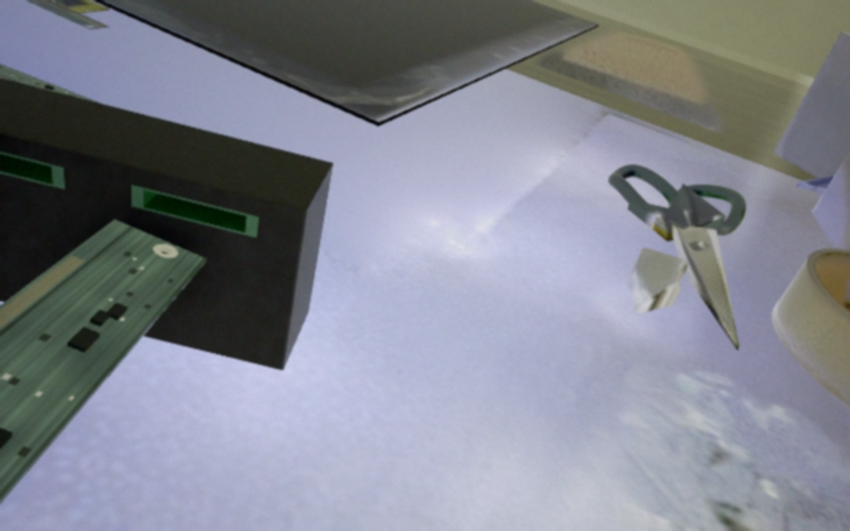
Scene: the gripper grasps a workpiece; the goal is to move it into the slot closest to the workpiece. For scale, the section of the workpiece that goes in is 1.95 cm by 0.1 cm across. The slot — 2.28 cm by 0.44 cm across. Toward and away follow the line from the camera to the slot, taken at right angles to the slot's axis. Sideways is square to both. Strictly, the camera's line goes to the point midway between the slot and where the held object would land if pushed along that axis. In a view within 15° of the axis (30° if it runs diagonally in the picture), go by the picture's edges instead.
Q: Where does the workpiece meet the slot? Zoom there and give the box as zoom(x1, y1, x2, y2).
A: zoom(0, 150, 360, 510)
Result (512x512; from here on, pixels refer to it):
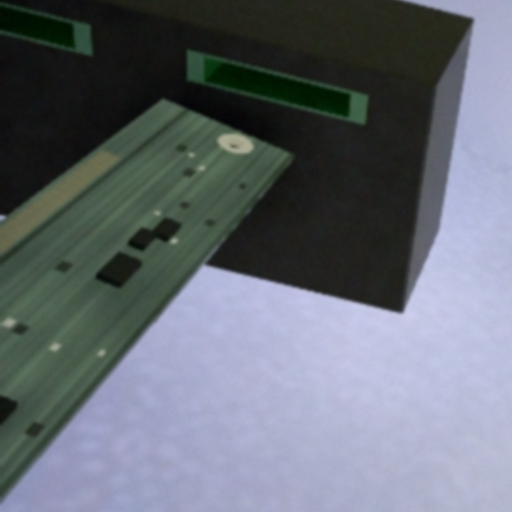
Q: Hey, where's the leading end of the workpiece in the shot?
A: [228, 129]
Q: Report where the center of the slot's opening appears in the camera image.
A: [277, 87]
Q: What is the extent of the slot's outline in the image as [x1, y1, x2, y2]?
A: [203, 56, 350, 118]
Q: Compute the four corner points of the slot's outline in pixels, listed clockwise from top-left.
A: [203, 56], [350, 93], [348, 118], [203, 81]
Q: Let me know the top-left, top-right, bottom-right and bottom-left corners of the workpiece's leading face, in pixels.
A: [163, 98], [294, 154], [292, 160], [161, 104]
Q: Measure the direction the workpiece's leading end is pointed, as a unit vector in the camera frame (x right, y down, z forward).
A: [0.06, -0.42, 0.90]
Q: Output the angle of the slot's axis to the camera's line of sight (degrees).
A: 37°
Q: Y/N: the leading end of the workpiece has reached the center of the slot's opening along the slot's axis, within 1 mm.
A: no
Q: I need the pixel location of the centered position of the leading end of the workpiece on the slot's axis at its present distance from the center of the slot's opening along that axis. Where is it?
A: [240, 130]
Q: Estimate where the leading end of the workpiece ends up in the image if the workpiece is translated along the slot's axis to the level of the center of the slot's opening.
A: [266, 87]
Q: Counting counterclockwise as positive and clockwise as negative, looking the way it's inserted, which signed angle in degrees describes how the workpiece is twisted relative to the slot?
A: -11°
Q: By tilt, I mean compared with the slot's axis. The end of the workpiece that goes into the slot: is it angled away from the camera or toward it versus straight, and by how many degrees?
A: Away from the camera, 7°
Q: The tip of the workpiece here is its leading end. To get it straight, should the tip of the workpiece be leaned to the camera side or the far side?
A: Lean it 7° to the camera side.
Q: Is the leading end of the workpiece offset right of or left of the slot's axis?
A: left
